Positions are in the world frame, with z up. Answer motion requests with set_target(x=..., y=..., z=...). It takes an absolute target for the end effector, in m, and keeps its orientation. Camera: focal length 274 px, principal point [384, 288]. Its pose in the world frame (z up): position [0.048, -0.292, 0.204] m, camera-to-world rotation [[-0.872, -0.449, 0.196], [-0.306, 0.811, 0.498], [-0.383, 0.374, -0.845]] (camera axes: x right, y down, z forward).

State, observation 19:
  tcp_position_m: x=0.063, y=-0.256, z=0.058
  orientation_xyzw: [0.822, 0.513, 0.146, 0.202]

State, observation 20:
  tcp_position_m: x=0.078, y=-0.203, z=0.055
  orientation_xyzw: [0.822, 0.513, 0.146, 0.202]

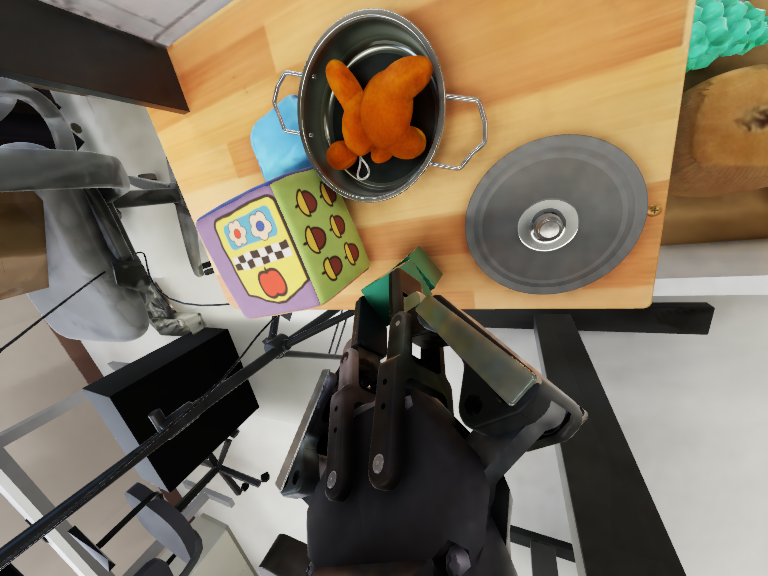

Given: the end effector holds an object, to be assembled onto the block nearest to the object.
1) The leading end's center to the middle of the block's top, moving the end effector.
set_target(x=0.078, y=-0.204, z=0.052)

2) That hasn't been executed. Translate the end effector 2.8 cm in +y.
set_target(x=0.078, y=-0.175, z=0.055)

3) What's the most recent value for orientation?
[0.822, 0.513, 0.146, 0.202]

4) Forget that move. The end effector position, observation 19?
x=0.063, y=-0.256, z=0.058
